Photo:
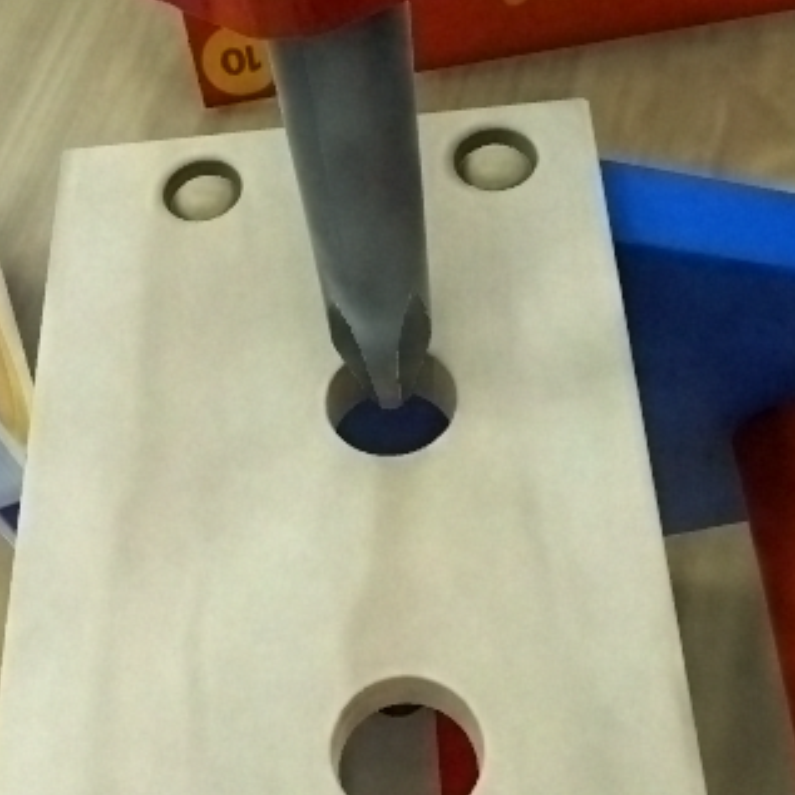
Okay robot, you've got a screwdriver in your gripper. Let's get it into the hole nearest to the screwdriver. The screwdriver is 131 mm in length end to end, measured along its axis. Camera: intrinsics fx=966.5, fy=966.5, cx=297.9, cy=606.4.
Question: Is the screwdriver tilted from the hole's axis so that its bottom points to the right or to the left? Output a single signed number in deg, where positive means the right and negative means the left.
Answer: 3
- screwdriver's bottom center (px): (391, 394)
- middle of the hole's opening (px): (390, 398)
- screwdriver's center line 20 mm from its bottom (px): (372, 269)
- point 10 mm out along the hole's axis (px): (387, 342)
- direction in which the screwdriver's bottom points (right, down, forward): [0.17, 0.39, 0.91]
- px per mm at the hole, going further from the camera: 7.4
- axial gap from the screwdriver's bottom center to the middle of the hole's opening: 1.1 mm
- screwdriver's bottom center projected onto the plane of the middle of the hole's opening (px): (391, 400)
